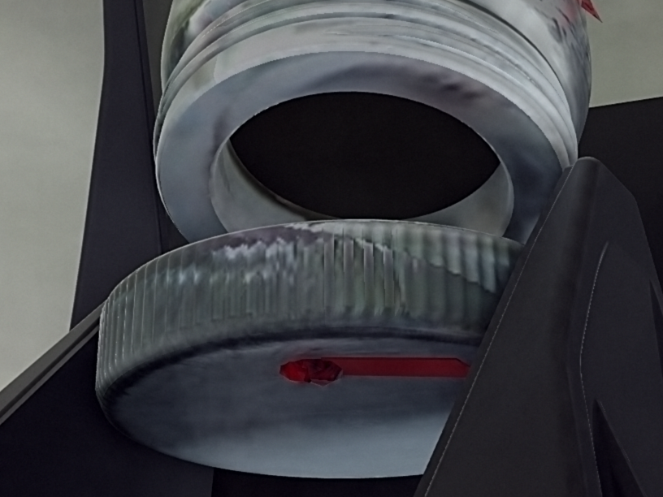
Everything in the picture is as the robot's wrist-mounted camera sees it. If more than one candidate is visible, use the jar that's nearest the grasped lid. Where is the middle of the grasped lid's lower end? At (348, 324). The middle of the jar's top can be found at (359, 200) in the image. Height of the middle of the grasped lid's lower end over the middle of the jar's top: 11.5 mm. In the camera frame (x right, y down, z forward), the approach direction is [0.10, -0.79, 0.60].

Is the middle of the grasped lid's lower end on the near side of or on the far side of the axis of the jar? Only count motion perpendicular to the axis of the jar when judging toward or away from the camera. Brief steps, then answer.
Leading end at (348, 324), jar at (359, 200)
Gap along the axis ≈ 11.5 mm
Pushed straight on, it lands at (356, 239)
Its miss has a component of 39.4 px to the far side
Scale that way ≈ 5.68 px/mm
Offset = 39.4 / 5.68 = 6.9 mm
=> Far side
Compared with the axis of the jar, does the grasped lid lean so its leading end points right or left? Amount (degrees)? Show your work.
Leading end at (348, 324)
10 mm back along its center line: (350, 413)
If it were straight, that would be at (341, 404)
The difference has a component of 10.1 px right
At about 9.71 px/mm, that's 10.1 / 9.71 = 1.0 mm
Its tail end leans asin(1.0 / 10) = 6° that way, so its leading end points left
=> 6° left
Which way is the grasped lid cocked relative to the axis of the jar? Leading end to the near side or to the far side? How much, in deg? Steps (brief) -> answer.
If it were straight, the grasped lid would be seen about 56° from end-on
It's seen about 69° from end-on
Its tail end leans 69 - 56 = 13° to the far side, so its leading end points to the near side
=> 13° to the near side
